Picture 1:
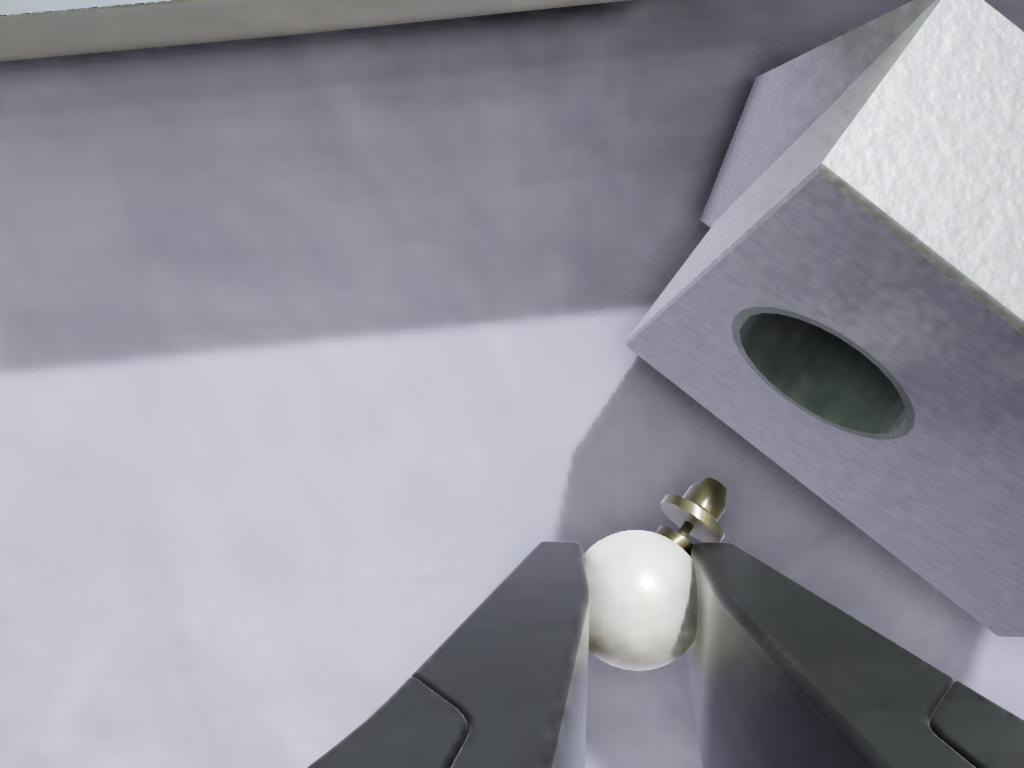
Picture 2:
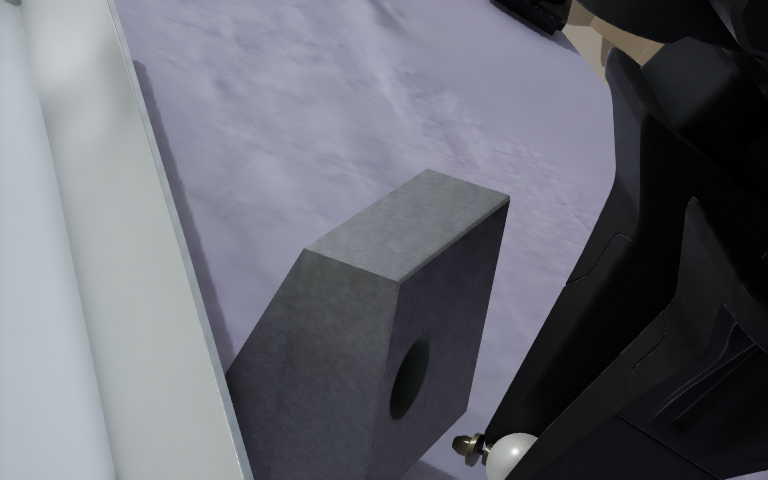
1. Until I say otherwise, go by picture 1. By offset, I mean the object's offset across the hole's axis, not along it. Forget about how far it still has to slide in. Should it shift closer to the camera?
Yes

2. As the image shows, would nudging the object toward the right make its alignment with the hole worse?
No

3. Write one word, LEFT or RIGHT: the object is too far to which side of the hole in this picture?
LEFT

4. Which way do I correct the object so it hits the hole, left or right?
right
